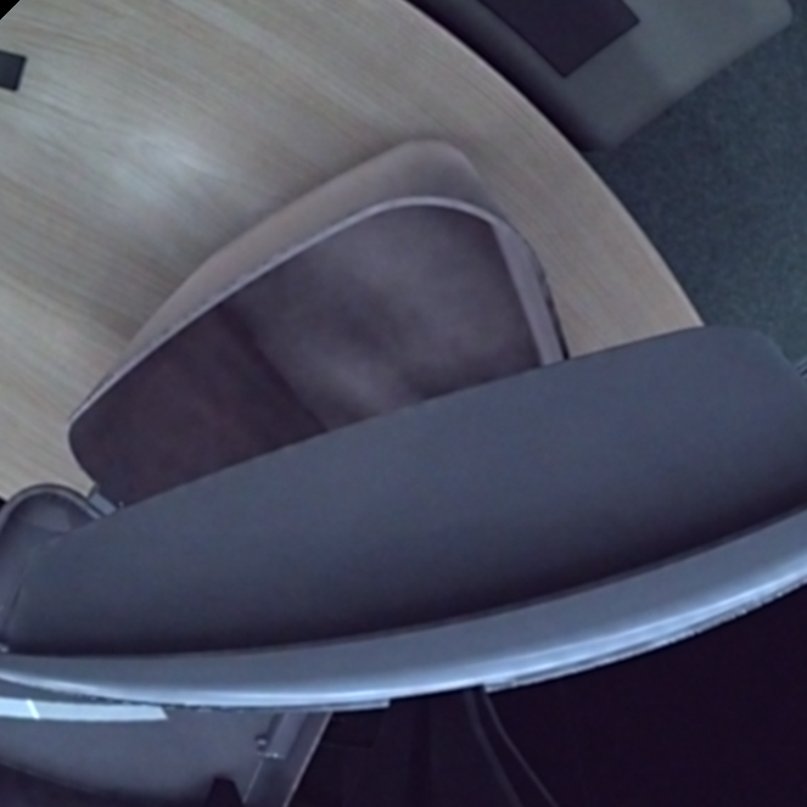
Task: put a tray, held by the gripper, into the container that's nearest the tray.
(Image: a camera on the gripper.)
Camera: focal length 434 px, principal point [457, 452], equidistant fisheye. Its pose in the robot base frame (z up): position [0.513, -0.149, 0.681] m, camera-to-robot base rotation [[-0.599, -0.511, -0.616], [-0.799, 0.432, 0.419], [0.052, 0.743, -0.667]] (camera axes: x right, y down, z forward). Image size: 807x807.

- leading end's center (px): [452, 610]
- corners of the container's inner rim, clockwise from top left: [49, 442], [494, 160], [622, 603], [371, 652]
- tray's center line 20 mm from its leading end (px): [463, 670]
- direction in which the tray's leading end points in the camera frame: [-0.17, -0.83, 0.53]
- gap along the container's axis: 25 mm
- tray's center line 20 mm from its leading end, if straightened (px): [455, 669]
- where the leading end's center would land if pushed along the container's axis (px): [449, 545]

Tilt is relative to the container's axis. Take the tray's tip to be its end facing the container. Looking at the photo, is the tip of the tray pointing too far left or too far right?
It's pointing too far left.

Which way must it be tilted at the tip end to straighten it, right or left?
right

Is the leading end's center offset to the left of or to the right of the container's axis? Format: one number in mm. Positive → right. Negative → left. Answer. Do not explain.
21

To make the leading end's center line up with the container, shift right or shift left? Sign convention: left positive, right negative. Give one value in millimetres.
21

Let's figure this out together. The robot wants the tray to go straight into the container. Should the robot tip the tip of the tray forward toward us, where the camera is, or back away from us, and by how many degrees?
Back away from us, 9 degrees.

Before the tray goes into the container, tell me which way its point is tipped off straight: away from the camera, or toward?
Toward

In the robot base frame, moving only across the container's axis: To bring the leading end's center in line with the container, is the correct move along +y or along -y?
+y

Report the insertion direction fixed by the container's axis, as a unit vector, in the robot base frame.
[0.00, 0.00, -1.00]

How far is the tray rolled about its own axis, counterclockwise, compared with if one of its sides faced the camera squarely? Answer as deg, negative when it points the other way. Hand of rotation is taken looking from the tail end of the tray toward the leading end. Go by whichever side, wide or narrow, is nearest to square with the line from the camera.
14

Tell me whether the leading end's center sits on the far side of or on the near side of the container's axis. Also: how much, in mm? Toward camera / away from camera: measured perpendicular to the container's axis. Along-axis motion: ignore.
near side, 9 mm

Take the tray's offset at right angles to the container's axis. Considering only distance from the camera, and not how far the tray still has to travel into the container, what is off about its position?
It is too close to the camera

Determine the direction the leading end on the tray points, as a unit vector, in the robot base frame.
[0.20, 0.00, -0.98]

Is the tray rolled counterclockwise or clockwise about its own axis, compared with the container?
clockwise

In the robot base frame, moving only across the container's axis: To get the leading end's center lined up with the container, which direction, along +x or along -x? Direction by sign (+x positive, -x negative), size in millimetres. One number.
7
